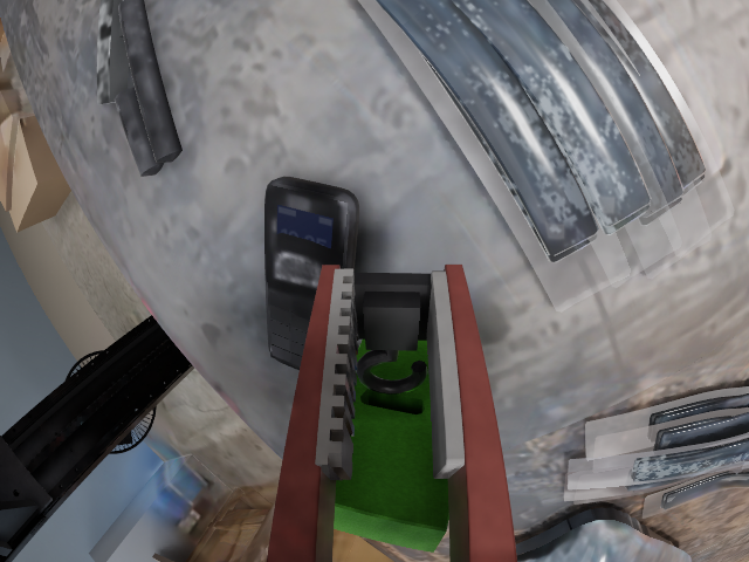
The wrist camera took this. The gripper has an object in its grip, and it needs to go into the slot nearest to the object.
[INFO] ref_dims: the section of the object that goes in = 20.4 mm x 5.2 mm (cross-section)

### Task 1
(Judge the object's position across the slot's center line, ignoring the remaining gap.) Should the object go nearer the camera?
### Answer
No

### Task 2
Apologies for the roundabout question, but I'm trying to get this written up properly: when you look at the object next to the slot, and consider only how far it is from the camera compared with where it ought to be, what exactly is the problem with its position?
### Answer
It's too close to the camera

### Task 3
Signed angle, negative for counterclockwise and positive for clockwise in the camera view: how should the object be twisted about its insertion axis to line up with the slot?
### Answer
13°

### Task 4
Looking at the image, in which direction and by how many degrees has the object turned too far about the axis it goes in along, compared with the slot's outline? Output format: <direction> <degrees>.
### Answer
counterclockwise 13

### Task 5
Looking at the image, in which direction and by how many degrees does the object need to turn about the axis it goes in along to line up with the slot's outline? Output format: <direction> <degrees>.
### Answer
clockwise 13

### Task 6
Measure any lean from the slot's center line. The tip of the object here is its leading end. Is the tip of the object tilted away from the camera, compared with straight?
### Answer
Yes

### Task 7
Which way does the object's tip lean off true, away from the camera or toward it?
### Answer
Away
